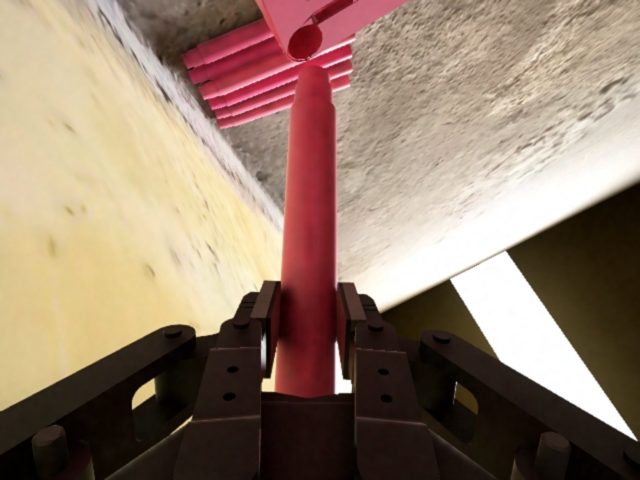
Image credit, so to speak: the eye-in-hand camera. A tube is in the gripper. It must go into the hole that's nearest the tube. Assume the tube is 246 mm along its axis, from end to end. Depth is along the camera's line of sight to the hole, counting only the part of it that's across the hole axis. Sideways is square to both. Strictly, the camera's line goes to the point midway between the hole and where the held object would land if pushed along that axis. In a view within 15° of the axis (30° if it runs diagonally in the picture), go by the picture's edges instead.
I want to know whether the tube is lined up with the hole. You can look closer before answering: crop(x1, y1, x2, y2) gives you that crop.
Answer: crop(250, 0, 490, 240)
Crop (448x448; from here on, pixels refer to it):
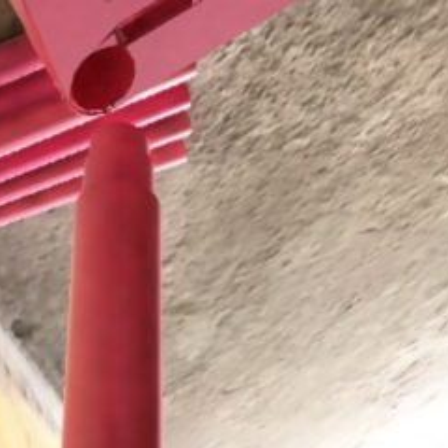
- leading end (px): [119, 146]
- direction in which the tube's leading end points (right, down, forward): [0.01, -0.92, 0.39]
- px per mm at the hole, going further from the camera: 2.6
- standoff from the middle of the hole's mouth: 0.021 m
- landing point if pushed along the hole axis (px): [91, 98]
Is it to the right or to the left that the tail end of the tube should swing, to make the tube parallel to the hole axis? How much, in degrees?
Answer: right, 23 degrees
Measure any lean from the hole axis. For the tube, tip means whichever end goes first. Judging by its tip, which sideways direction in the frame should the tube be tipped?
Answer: Left
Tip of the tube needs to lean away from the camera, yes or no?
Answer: No
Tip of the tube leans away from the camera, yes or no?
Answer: Yes
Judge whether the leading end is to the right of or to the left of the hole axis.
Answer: left
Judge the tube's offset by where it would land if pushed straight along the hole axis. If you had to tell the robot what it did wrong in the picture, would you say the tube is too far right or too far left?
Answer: I'd say it's too far left.
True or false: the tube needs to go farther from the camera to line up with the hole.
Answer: False
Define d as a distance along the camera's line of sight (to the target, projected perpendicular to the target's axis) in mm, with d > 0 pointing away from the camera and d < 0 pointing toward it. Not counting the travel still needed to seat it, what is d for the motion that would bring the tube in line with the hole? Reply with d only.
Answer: -3
